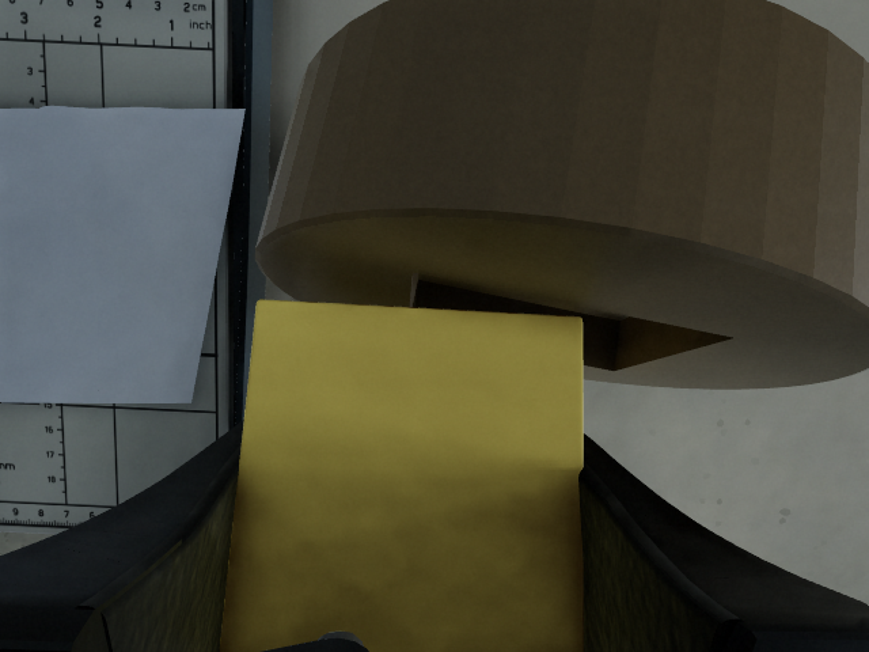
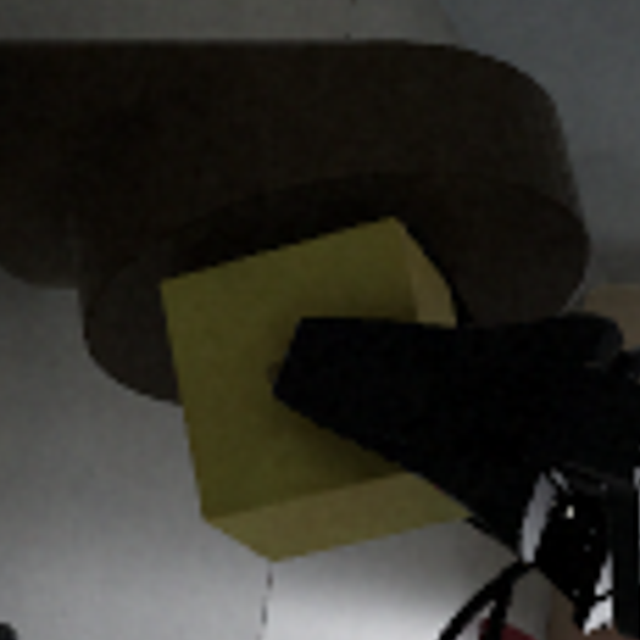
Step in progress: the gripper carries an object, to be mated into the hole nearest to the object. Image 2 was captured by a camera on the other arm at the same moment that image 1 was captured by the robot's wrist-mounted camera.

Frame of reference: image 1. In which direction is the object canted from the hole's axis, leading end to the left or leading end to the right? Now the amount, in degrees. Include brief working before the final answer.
Leading end at (417, 332)
50 mm back along its center line: (407, 557)
If it were straight, that would be at (372, 553)
The difference has a component of 34.1 px to the right
At about 4.55 px/mm, that's 34.1 / 4.55 = 7.5 mm
Its back end leans asin(7.5 / 50) = 9° that way, so its leading end points to the left
Answer: 9° left
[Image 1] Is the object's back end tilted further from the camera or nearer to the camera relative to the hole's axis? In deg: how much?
1° further
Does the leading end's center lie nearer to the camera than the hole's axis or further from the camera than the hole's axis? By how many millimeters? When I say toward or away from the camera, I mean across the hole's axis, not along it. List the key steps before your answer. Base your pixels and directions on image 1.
Image 1: leading end at (417, 332), hole at (535, 332)
Image 2: leading end at (307, 281), hole at (336, 304)
Let g be the gap along the axis, d the offset away from image 1's camera, and s the offset to the right in image 1
s ≈ -27.4 mm
In image 1 it looks 4.4 mm out along the axis: 0.98 g + 0.21 d + 0.02 s = 4.4
In image 2 it looks -5.9 mm across the axis (right is positive): -0.96 d + 0.28 s = -5.9
Solving: g = 5.4 mm, d = -1.8 mm
Answer: 1.8 mm nearer
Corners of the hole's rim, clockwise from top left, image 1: (411, 271), (735, 338), (613, 371), (407, 329)
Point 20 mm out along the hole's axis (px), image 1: (522, 416)
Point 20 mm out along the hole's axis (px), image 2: (349, 374)
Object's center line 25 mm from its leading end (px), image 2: (327, 376)
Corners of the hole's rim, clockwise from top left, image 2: (190, 288), (421, 223), (474, 320), (259, 377)
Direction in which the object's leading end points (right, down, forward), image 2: [-0.15, -0.93, 0.33]
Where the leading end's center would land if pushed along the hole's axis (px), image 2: (303, 262)
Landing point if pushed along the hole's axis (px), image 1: (422, 310)
